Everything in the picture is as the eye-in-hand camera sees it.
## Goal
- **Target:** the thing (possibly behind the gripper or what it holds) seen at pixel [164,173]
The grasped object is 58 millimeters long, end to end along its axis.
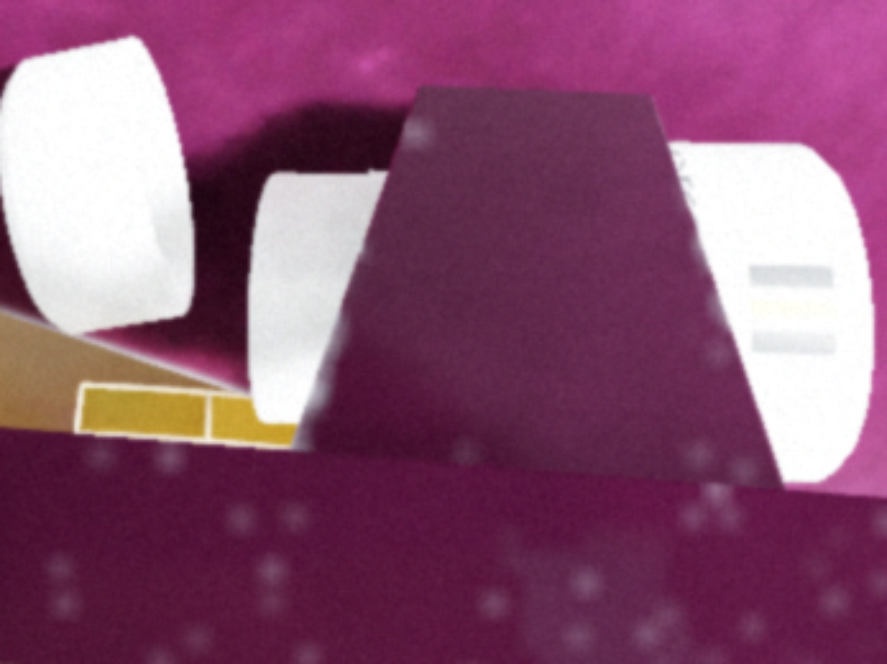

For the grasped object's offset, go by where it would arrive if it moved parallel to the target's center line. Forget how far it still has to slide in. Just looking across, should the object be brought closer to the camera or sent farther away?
farther away
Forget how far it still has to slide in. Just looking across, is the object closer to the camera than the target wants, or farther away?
closer
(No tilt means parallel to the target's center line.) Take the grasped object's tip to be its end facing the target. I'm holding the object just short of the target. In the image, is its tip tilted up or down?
Up
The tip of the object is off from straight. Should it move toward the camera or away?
toward
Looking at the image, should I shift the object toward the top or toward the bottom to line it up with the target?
Shift it toward the top of the image.
